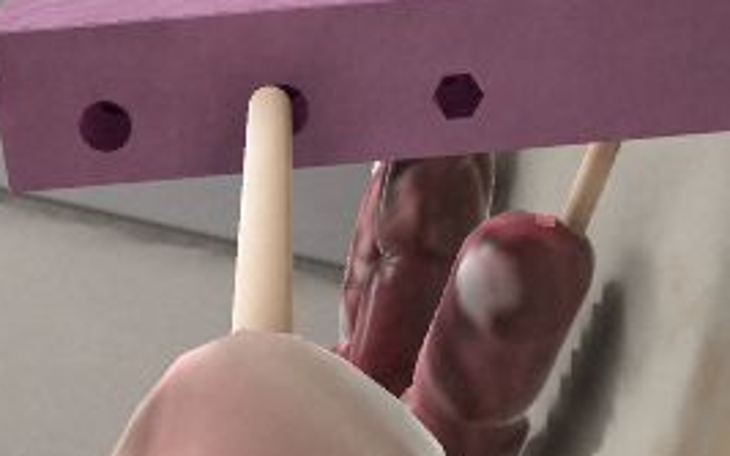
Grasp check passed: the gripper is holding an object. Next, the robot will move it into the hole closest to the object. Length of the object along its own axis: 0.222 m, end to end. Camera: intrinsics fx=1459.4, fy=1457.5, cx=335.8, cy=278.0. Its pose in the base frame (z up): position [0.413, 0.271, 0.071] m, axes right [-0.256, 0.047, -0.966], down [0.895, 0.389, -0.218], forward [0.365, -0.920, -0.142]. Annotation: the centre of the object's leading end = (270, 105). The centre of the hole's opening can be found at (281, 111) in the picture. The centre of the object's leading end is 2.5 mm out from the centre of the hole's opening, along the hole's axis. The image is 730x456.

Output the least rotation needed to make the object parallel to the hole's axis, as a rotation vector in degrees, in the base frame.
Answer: [-1, 0, 0]
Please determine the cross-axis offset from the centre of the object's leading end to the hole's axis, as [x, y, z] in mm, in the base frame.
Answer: [1.1, 0.0, -1.5]
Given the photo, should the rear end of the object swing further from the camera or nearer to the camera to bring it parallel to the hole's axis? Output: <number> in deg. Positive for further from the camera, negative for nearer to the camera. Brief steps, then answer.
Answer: Leading end at (270, 105)
50 mm back along its center line: (266, 305)
If it were straight, that would be at (274, 311)
The difference has a component of 6.1 px nearer to the camera
At about 13.47 px/mm, that's 6.1 / 13.47 = 0.5 mm
Its rear end leans asin(0.5 / 50) = 1° that way, so its leading end points further from the camera
=> 1
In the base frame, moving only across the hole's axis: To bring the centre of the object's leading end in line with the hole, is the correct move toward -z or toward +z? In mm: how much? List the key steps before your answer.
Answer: Move to the right ≈ 1.2 mm, along [-0.27, 0.00, -0.96]
Move further from the camera ≈ 1.4 mm, along [0.96, 0.00, -0.27]
z: 1.2 × -0.96 + 1.4 × -0.27 = -1.5 mm
=> -z, 1.5 mm
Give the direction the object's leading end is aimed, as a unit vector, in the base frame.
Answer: [0.01, -1.00, -0.01]
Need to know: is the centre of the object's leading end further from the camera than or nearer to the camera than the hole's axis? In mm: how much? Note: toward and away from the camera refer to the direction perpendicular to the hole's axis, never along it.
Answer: nearer, 1.4 mm
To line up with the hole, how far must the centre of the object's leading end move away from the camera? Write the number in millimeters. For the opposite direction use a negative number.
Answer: 1.4
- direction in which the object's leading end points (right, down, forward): [-0.04, -0.38, 0.92]
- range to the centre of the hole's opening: 14.9 cm
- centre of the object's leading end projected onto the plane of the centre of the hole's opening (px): (269, 98)
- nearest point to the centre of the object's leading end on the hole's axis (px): (282, 118)
